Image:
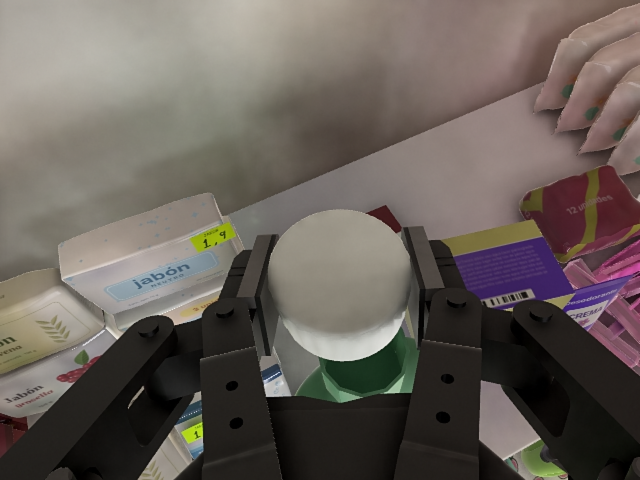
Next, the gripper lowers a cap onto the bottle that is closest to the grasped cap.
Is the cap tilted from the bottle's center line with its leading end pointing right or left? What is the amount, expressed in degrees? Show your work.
Leading end at (342, 302)
30 mm back along its center line: (339, 272)
If it were straight, that would be at (338, 261)
The difference has a component of 0.4 px right
At about 3.38 px/mm, that's 0.4 / 3.38 = 0.1 mm
Its back end leans asin(0.1 / 30) = 0° that way
Answer: 0°
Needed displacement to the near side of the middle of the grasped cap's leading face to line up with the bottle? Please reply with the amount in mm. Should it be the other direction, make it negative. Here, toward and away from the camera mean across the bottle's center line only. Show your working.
Leading end at (342, 302), bottle at (362, 350)
Gap along the axis ≈ 33.2 mm
Pushed straight on, it lands at (346, 334)
Its miss has a component of 16.4 px to the far side
Scale that way ≈ 2.37 px/mm
Offset = 16.4 / 2.37 = 6.9 mm
Answer: 6.9
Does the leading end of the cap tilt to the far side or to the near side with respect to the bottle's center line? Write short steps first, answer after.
If it were straight, the cap would be seen about 24° from end-on
It's seen about 17° from end-on
Its back end leans 24 - 17 = 7° to the near side, so its leading end points to the far side
Answer: far side
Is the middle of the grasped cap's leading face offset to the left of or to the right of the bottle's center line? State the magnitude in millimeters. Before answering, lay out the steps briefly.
Leading end at (342, 302), bottle at (362, 350)
Gap along the axis ≈ 33.2 mm
Pushed straight on, it lands at (346, 334)
Its miss has a component of 15.8 px left
Scale that way ≈ 2.44 px/mm
Offset = 15.8 / 2.44 = 6.5 mm
Answer: left, 6.5 mm
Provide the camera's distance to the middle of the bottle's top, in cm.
19.3 cm
